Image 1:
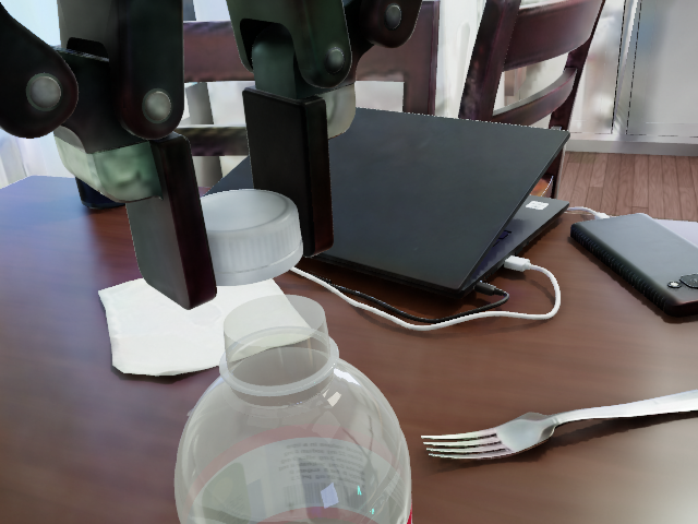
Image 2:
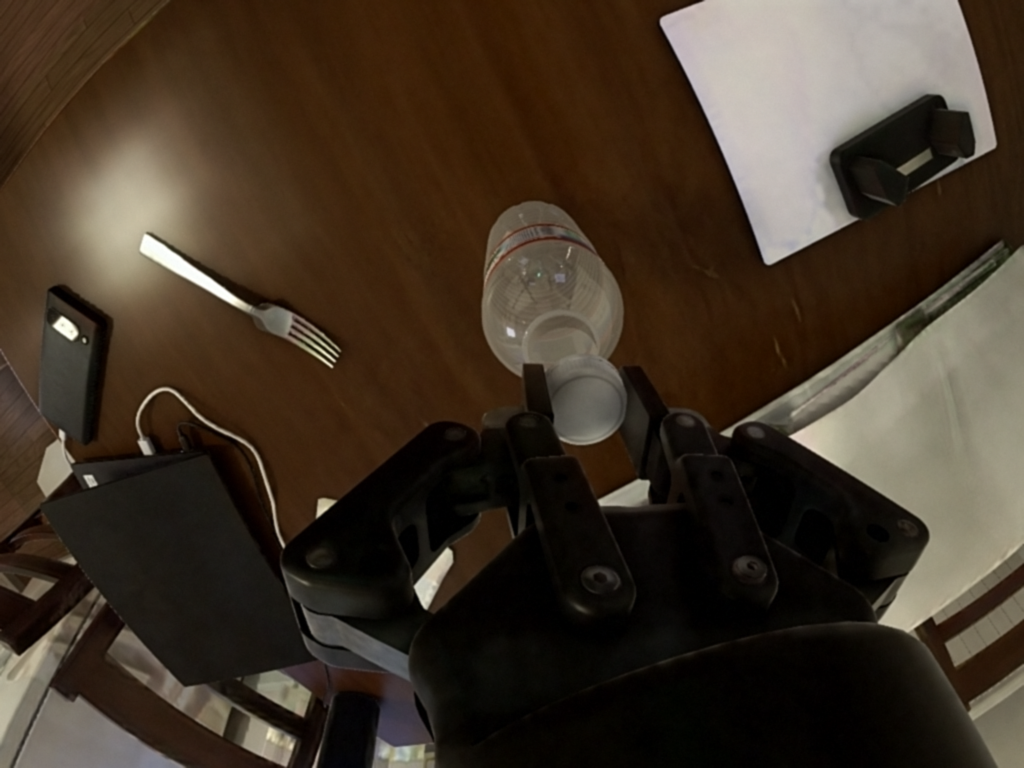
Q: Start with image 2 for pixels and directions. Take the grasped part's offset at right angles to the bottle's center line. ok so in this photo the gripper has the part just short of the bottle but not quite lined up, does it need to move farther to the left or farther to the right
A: farther to the left
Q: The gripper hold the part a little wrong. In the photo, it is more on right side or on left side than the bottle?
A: Right side
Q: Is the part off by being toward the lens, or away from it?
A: Away from the lens, 5.4 mm.
